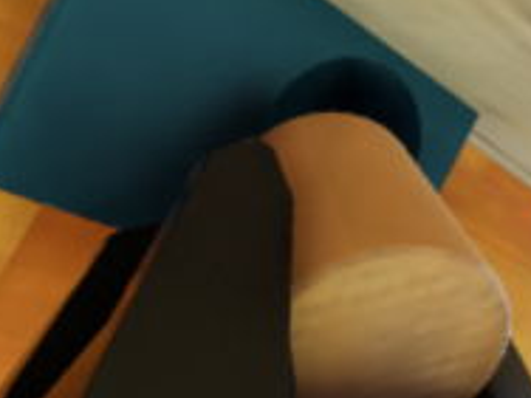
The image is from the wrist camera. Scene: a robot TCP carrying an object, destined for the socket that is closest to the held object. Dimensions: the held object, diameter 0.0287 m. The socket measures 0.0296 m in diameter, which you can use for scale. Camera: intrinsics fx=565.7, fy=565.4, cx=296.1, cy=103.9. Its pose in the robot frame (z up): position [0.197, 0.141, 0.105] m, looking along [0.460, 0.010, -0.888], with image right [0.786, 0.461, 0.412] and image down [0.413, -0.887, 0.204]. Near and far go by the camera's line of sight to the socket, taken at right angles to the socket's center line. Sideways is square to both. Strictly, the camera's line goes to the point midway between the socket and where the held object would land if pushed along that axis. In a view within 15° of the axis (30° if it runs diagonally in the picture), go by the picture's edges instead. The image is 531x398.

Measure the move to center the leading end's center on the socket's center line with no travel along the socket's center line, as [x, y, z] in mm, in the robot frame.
[3.4, 7.9, 0.0]

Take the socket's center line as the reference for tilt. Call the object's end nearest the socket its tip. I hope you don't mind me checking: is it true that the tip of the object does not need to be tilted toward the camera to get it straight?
No

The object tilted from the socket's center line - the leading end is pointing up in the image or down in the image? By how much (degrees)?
up, 18°

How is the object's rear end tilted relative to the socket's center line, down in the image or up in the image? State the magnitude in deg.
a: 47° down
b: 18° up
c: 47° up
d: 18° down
d

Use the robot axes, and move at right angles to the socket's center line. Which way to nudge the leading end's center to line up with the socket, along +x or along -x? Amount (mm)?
+x, 3 mm

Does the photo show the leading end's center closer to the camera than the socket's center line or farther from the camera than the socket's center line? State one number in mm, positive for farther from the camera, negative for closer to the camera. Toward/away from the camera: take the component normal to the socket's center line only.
-2

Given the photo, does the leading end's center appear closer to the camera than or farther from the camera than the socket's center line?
closer

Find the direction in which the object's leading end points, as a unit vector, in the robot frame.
[0.09, 0.30, -0.95]

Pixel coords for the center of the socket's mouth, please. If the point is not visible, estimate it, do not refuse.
(344, 149)

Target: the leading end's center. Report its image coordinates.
(320, 198)

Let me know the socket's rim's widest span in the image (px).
186 px

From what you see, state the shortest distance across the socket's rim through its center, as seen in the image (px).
156 px

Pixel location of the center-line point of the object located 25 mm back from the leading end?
(371, 329)

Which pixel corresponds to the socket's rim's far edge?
(403, 191)

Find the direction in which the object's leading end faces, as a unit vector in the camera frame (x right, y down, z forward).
[-0.18, -0.42, 0.89]

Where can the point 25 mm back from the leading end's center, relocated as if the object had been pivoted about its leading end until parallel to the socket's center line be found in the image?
(423, 279)

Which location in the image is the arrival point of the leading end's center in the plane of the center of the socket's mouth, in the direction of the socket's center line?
(304, 186)

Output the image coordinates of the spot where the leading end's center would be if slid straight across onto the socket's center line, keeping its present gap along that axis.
(361, 159)
